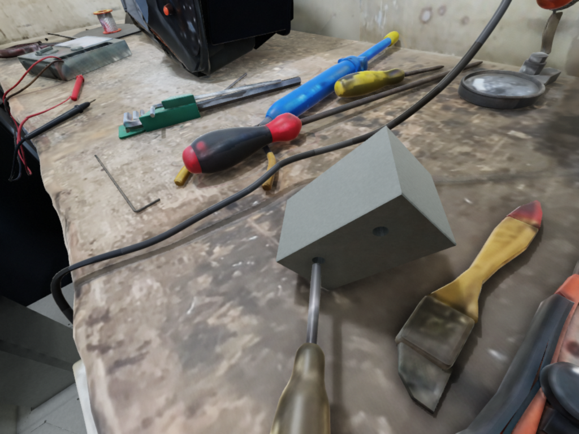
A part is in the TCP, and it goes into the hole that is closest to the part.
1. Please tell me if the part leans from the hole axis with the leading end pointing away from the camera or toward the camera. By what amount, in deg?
Away, 4°
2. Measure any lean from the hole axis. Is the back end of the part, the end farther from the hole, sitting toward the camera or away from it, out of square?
Toward the camera
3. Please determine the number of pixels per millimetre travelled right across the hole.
2.0
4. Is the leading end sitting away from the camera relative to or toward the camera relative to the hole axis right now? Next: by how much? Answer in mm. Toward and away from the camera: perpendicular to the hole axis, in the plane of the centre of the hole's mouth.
Toward, 0.6 mm
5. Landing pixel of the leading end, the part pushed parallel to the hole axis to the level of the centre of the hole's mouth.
(317, 259)
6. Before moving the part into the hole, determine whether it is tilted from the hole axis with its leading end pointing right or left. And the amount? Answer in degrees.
0°
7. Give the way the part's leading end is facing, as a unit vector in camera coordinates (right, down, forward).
[0.12, -0.70, 0.71]
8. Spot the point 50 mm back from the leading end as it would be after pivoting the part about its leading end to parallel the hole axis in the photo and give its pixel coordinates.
(309, 386)
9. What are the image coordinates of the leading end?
(316, 264)
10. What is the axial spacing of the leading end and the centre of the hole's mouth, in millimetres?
2.7 mm
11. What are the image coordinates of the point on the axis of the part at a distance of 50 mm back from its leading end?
(309, 384)
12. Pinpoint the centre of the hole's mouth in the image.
(318, 260)
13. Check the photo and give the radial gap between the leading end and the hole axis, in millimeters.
0.9 mm
